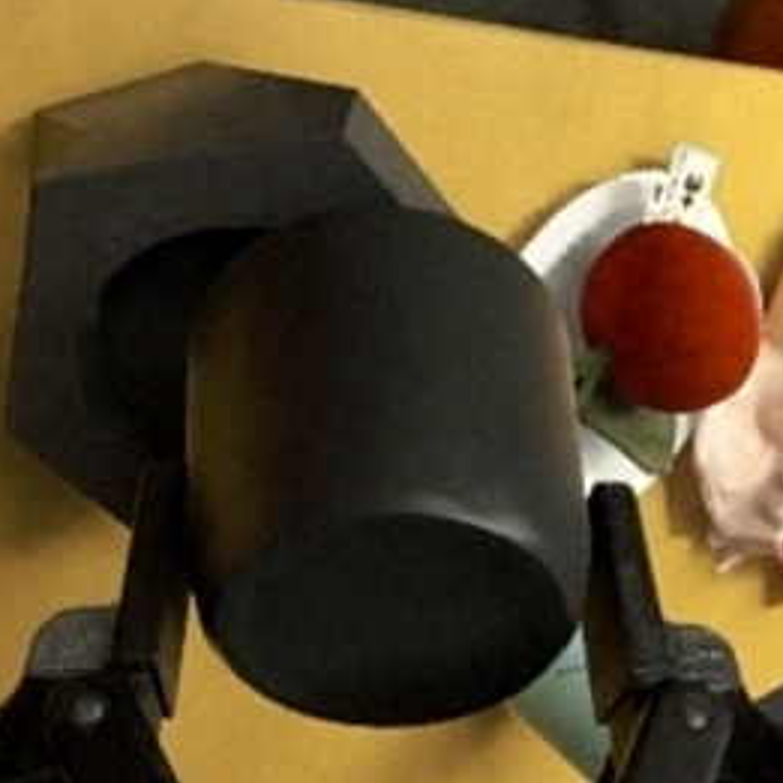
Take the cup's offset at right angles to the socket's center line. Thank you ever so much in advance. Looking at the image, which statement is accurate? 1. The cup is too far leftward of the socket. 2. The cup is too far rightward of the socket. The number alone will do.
2

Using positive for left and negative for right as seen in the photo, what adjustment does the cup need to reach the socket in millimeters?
+25.4 mm

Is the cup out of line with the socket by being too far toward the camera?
Yes

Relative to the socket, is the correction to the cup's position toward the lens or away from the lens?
Away from the lens

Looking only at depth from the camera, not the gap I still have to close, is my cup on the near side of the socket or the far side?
It's on the near side.

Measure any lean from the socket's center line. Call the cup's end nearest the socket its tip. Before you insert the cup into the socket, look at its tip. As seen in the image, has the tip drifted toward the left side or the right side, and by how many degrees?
The left side, 5 degrees

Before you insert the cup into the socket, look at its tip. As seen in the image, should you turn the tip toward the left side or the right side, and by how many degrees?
The right side, 5 degrees

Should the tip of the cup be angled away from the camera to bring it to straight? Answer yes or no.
yes

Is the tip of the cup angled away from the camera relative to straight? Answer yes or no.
no

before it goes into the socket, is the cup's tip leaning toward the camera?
yes
